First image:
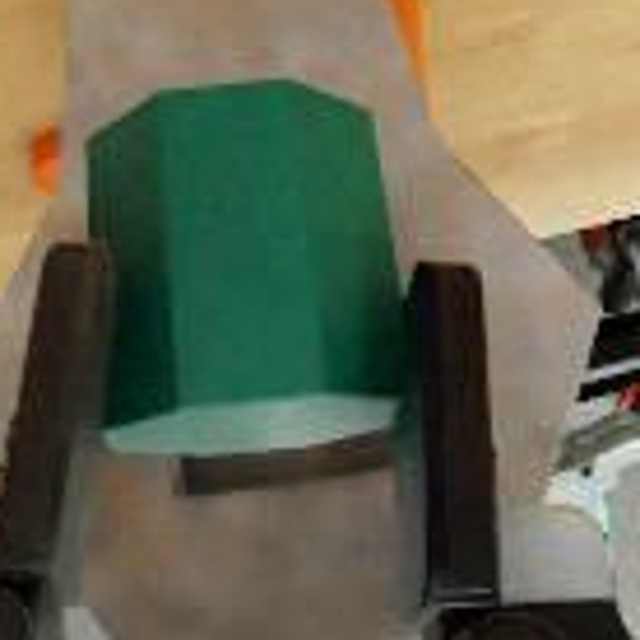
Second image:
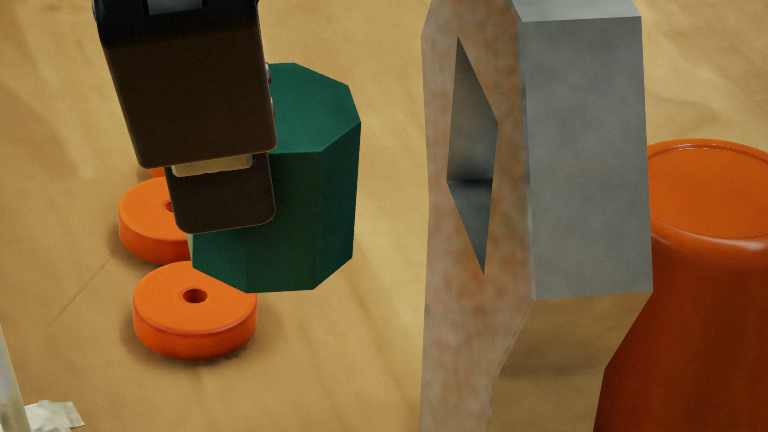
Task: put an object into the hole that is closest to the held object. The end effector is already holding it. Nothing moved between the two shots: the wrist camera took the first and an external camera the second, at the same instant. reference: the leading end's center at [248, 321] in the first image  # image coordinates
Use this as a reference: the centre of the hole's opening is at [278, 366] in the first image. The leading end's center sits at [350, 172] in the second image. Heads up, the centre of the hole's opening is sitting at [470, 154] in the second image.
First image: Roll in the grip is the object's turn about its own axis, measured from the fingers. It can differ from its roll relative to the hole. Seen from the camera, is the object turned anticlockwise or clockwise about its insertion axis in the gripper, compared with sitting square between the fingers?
Anticlockwise
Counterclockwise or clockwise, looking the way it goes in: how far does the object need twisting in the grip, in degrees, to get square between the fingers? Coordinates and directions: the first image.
clockwise, 9 degrees
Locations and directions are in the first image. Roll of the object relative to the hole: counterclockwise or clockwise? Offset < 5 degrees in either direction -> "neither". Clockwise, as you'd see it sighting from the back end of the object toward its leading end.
neither
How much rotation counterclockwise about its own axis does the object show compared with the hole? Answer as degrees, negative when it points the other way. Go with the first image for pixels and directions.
-2
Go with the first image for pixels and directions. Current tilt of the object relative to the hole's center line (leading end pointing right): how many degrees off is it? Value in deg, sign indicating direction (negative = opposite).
0
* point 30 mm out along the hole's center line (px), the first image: [275, 320]
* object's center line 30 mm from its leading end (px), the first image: [237, 255]
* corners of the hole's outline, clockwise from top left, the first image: [149, 269], [374, 237], [417, 463], [173, 499]
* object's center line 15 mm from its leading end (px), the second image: [286, 176]
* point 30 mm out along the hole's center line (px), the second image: [344, 161]
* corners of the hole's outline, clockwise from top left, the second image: [457, 35], [498, 123], [483, 275], [446, 181]
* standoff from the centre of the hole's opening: 29.2 mm
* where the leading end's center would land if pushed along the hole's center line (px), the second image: [474, 164]
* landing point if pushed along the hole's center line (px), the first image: [255, 366]
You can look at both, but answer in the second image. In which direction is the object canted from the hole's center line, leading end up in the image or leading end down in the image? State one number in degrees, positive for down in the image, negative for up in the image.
0
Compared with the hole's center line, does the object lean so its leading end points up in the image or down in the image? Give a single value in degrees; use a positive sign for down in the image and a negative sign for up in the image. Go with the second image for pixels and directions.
0
